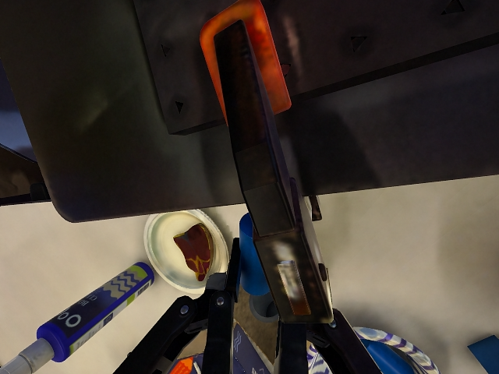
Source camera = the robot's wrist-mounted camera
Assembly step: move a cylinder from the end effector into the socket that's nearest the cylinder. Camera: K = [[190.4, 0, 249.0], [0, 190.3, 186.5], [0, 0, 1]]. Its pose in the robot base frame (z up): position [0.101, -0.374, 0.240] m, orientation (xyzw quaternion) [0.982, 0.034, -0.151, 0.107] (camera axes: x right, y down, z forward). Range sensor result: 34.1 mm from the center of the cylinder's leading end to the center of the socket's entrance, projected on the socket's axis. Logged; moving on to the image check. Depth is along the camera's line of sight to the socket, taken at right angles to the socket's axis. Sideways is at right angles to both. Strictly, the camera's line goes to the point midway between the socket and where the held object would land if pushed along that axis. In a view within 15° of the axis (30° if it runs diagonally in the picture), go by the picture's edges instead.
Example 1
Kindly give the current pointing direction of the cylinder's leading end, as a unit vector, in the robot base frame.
[-0.08, -0.95, -0.30]
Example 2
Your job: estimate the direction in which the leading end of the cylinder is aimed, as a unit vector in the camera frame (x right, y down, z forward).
[-0.02, 0.86, 0.52]
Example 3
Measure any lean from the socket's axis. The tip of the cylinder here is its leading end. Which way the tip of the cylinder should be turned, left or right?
It should be turned to the right.
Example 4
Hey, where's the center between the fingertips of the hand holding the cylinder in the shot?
(259, 245)
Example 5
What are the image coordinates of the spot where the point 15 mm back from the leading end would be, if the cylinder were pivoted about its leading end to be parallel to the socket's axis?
(250, 268)
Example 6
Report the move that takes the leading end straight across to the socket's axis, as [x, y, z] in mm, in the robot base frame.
[-2.0, -0.8, 0.2]
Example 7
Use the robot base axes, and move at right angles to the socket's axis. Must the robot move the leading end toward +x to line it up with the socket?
No
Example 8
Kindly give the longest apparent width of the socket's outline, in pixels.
37 px
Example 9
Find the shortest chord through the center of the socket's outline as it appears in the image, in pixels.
32 px
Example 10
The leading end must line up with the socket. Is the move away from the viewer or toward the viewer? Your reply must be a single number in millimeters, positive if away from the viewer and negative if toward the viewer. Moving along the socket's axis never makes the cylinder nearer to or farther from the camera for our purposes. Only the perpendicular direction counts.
1.2
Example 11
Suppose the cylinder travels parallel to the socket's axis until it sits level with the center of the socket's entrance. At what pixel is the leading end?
(270, 297)
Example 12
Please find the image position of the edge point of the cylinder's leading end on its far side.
(248, 265)
